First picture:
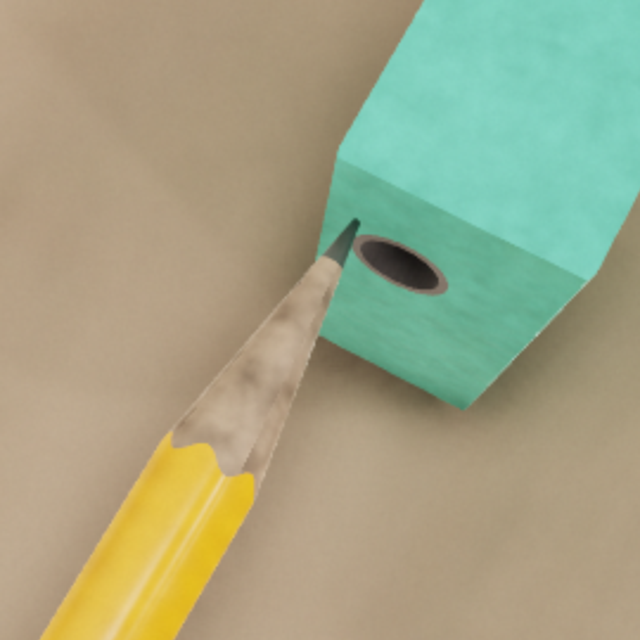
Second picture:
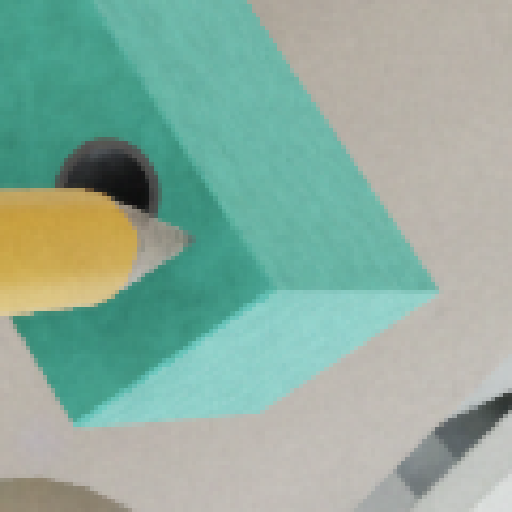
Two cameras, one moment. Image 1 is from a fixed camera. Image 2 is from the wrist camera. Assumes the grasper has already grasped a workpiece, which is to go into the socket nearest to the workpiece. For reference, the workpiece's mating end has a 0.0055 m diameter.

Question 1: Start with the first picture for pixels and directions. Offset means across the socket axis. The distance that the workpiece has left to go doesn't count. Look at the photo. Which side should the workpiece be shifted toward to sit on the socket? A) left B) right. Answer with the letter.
B

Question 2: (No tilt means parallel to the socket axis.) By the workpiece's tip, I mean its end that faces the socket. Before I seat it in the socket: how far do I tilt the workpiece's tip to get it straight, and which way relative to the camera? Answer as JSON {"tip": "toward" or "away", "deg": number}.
{"tip": "toward", "deg": 3}

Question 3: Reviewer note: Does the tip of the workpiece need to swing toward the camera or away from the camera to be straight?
The tip needs to swing 3° toward the camera.

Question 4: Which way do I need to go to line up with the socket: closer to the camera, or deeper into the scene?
Deeper into the scene.
